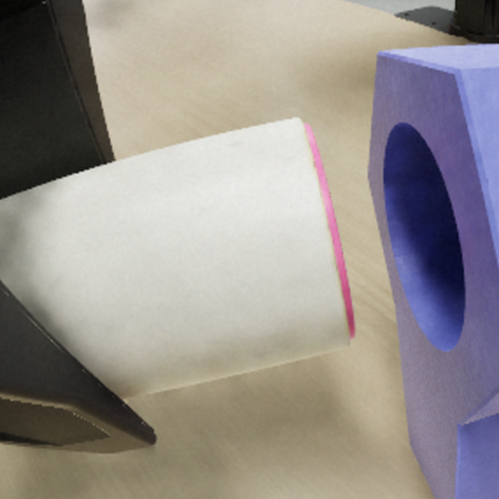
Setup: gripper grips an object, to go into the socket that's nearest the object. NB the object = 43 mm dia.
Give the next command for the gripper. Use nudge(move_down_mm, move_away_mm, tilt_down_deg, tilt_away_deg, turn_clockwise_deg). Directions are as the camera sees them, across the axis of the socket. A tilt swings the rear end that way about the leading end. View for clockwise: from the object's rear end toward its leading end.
nudge(4.6, -1.5, -1, -1, 0)

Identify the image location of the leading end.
[328, 231]

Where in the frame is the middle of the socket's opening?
[416, 238]

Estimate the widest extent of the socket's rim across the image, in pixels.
234

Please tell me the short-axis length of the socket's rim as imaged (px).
68

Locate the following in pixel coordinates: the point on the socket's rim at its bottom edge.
[438, 349]

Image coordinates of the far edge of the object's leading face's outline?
[321, 235]

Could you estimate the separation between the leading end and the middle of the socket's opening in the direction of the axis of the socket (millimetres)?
15.9

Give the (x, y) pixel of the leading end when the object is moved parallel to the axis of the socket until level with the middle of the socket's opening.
[409, 215]
